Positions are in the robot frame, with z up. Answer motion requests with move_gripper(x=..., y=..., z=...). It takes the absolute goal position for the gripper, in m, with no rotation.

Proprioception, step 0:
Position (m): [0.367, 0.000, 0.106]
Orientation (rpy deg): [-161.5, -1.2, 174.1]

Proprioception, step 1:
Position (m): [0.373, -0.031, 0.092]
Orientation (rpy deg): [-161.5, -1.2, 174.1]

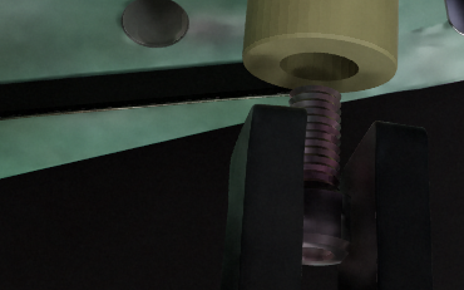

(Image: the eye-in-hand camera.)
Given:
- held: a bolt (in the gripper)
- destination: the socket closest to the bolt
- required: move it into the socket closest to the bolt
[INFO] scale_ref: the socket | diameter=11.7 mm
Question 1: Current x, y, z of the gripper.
[0.373, -0.031, 0.092]
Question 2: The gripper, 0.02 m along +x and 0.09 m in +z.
move_gripper(x=0.393, y=-0.031, z=0.182)
